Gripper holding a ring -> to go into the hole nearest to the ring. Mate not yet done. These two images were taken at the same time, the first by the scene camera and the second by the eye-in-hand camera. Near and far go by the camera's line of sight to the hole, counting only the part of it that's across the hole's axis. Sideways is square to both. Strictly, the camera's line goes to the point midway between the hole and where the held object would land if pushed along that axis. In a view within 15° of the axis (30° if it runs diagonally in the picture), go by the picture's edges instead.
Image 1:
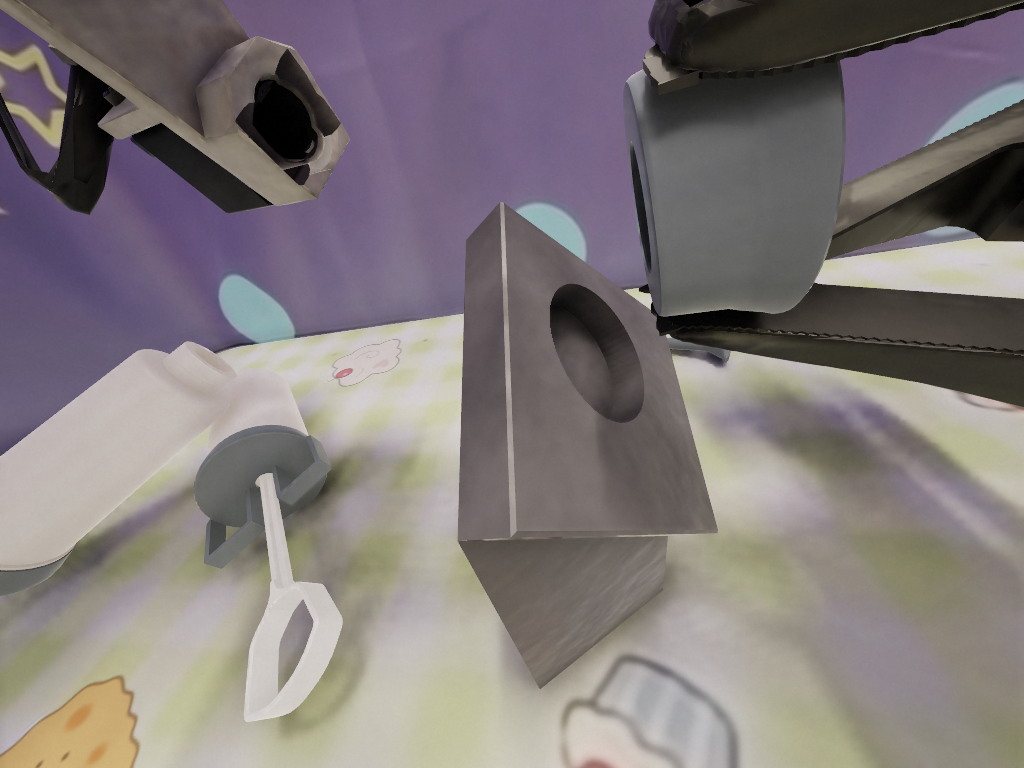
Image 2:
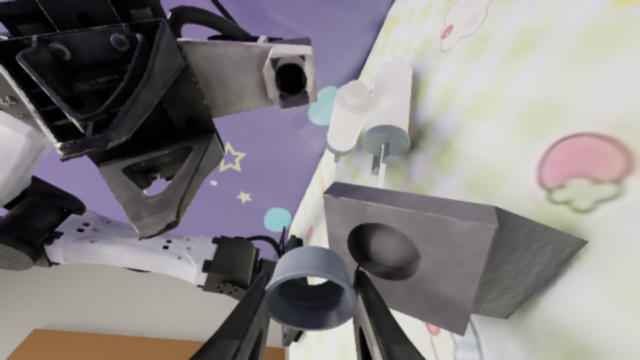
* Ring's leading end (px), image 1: (640, 212)
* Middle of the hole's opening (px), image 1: (601, 350)
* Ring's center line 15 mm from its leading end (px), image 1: (762, 173)
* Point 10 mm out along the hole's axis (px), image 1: (641, 330)
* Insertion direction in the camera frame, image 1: [-0.65, 0.34, 0.68]
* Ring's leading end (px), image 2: (312, 271)
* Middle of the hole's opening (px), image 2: (381, 252)
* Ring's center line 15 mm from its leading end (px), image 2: (310, 304)
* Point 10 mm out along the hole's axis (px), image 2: (375, 268)
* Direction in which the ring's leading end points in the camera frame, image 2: [0.02, -0.49, 0.87]
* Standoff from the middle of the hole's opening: 24.4 mm
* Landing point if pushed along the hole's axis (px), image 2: (335, 235)
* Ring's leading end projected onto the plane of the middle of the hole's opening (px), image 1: (526, 298)
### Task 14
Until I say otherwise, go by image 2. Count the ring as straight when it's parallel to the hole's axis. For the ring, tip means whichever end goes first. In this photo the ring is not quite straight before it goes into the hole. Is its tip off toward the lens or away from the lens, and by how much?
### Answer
Away from the lens, 8°
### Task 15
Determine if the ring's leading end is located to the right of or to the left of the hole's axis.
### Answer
Left
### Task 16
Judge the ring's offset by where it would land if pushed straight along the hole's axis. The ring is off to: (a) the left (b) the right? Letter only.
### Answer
a
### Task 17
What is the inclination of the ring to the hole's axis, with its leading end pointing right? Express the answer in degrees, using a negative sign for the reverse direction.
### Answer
-26
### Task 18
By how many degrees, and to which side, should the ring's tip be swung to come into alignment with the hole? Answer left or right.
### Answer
26 degrees, right
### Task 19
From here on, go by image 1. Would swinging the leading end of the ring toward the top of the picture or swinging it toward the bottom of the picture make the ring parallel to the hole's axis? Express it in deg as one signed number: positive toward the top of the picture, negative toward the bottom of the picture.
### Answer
-19
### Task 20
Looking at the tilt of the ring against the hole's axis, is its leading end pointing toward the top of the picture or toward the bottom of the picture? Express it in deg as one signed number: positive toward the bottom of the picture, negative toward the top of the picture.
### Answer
-19
